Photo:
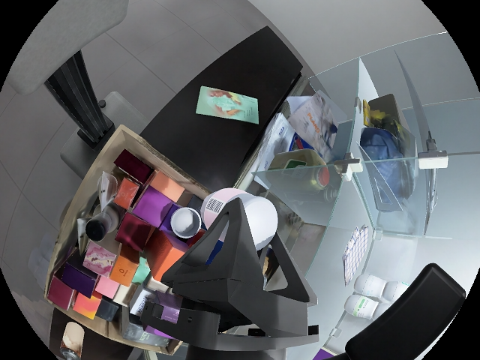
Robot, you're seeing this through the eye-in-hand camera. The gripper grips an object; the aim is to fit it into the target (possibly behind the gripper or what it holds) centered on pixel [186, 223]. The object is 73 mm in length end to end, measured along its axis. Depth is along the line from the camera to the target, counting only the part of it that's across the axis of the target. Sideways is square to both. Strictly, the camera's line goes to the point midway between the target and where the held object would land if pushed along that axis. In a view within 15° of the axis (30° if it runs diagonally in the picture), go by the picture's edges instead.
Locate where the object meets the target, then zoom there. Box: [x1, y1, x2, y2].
[140, 140, 280, 280]
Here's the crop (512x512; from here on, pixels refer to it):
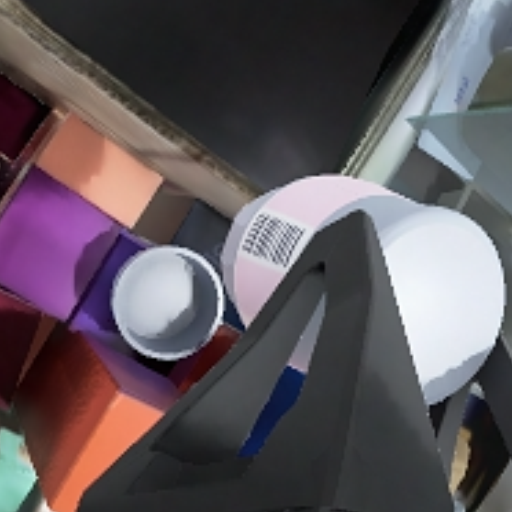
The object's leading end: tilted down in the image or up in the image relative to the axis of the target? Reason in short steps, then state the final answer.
Leading end at (290,258)
50 mm back along its center line: (376,292)
If it were straight, that would be at (379,283)
The difference has a component of 8.9 px down in the image
At about 4.05 px/mm, that's 8.9 / 4.05 = 2.2 mm
Its back end leans asin(2.2 / 50) = 3° that way, so its leading end points up in the image
Answer: up
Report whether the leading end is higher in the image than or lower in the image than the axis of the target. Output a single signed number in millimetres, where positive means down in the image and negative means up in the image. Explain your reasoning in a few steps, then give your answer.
Leading end at (290,258), target at (170,304)
Gap along the axis ≈ 107.6 mm
Pushed straight in, it lands at (189,227)
Its miss has a component of 76.5 px up in the image
Scale that way ≈ 2.15 px/mm
Offset = 76.5 / 2.15 = 35.6 mm
Answer: -35.6
